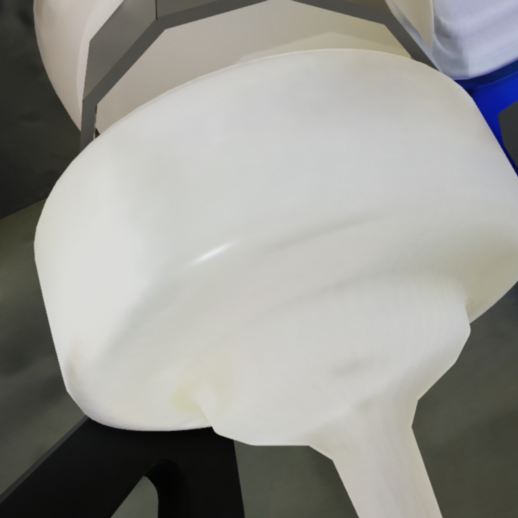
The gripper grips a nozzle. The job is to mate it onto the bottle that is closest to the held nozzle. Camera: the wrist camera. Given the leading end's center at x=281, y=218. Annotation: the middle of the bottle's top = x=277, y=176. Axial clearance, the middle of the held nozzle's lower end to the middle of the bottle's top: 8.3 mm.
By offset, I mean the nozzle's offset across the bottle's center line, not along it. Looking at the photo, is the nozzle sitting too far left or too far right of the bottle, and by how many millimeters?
Too far left, 0.7 mm
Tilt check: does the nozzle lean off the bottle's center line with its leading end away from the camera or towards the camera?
Towards
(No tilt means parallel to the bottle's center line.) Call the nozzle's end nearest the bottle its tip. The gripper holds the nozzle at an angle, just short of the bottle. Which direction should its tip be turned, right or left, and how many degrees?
Right, 8 degrees
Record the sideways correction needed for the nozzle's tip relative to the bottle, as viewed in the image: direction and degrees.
Right, 8°
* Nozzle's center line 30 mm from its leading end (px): x=375, y=450
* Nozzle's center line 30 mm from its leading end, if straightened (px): x=331, y=442
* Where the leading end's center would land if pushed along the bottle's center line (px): x=272, y=176
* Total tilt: 17°
